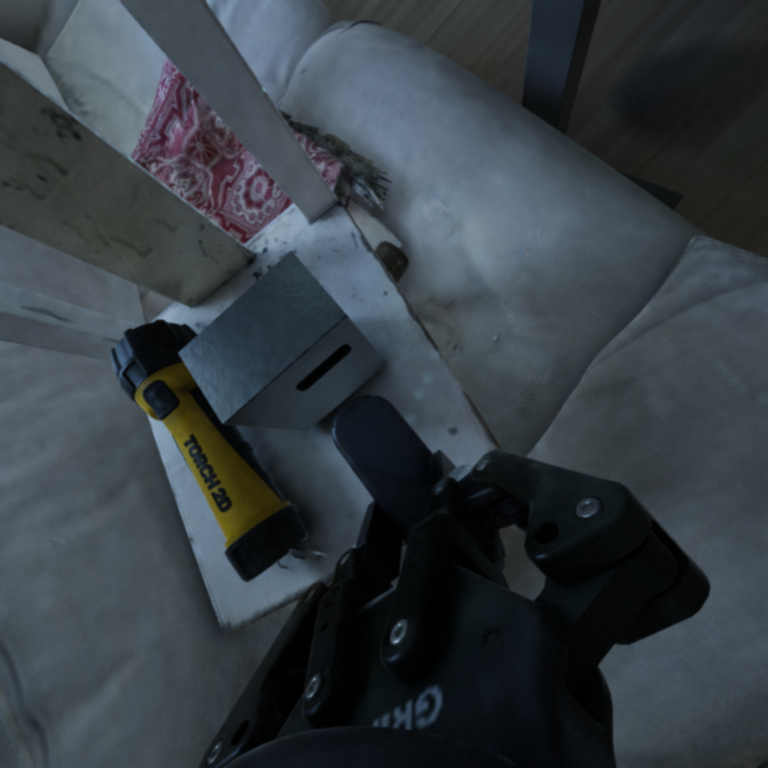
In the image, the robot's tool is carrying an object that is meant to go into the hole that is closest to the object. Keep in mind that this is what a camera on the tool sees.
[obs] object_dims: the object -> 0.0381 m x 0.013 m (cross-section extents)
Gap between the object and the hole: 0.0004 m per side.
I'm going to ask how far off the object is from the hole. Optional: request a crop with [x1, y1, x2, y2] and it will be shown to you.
[250, 280, 480, 510]
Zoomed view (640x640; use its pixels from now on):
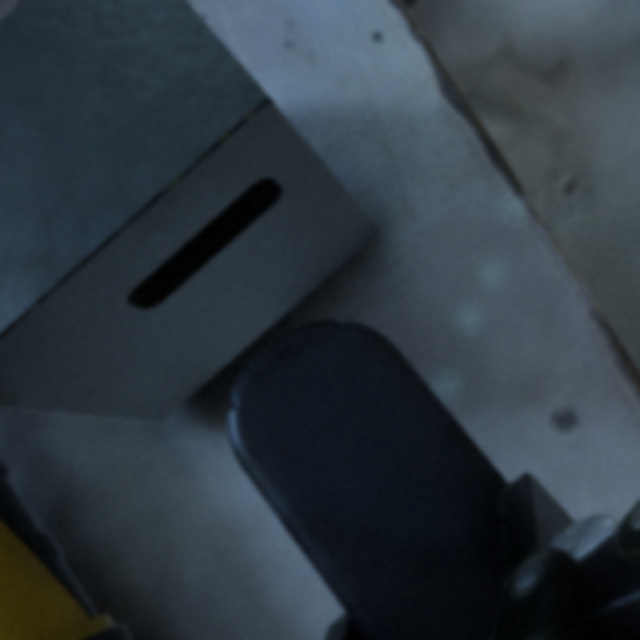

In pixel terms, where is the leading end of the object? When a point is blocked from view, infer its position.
(273, 347)

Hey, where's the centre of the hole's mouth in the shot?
(206, 245)

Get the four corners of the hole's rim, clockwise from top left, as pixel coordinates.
(119, 301), (266, 172), (287, 192), (150, 312)

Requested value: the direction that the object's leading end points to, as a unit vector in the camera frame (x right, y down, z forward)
[-0.61, -0.74, 0.26]

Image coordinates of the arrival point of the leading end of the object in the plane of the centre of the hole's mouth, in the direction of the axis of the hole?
(202, 257)

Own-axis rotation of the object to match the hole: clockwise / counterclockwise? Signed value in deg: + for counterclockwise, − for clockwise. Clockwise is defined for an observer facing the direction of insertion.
9

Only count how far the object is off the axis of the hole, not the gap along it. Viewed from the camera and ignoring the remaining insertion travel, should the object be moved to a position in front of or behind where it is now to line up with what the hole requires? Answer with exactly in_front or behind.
in_front

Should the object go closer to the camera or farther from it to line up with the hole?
Closer

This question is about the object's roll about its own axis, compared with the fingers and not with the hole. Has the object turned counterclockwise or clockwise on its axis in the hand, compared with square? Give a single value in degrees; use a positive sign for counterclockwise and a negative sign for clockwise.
-18
